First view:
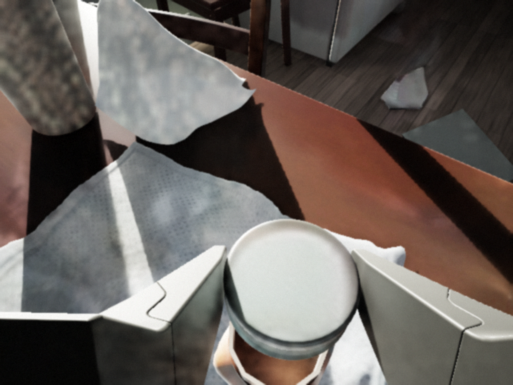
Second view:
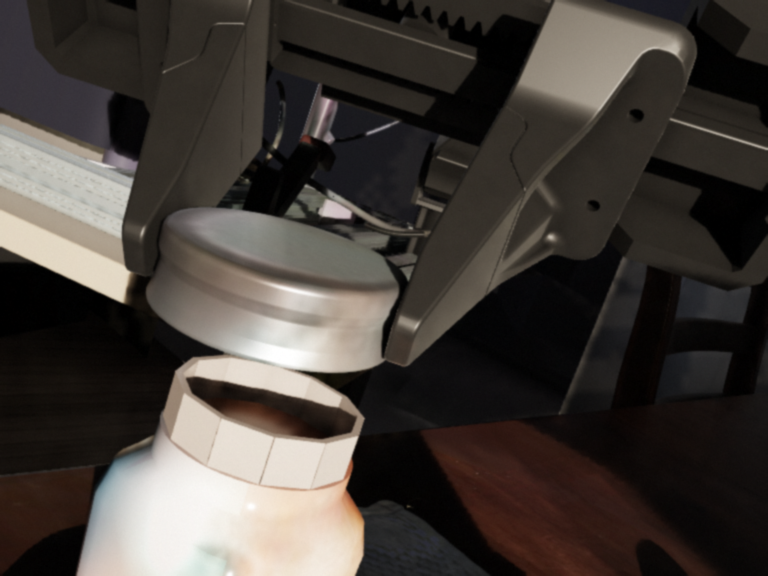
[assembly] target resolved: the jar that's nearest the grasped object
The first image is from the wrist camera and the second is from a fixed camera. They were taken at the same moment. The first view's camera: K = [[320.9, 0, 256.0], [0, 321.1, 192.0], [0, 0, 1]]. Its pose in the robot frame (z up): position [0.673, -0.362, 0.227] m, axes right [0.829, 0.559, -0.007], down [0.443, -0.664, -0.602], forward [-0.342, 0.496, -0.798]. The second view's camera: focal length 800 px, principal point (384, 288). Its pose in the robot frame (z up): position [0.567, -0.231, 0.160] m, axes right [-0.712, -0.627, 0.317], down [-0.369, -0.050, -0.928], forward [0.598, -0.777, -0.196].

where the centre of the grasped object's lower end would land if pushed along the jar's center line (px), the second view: (244, 405)
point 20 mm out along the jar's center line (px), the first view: (281, 317)
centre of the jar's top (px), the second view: (272, 395)

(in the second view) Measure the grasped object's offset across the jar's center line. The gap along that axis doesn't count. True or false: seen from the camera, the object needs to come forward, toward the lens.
False

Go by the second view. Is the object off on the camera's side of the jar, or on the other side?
the camera's side

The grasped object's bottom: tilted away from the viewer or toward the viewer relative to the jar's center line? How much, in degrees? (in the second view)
4° away

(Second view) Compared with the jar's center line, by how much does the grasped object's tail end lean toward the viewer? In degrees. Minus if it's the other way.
4
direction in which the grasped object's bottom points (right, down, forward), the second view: [-0.28, 0.92, 0.26]

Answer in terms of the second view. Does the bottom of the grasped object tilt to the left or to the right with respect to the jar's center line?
right

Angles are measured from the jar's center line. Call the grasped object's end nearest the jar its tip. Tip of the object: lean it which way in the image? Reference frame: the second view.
Left
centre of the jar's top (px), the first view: (278, 333)
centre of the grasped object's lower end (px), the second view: (271, 317)
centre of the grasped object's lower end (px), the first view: (287, 291)
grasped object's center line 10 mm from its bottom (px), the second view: (286, 262)
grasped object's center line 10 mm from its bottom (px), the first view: (290, 277)
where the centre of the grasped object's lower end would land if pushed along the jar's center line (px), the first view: (284, 307)
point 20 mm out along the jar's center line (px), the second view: (304, 295)
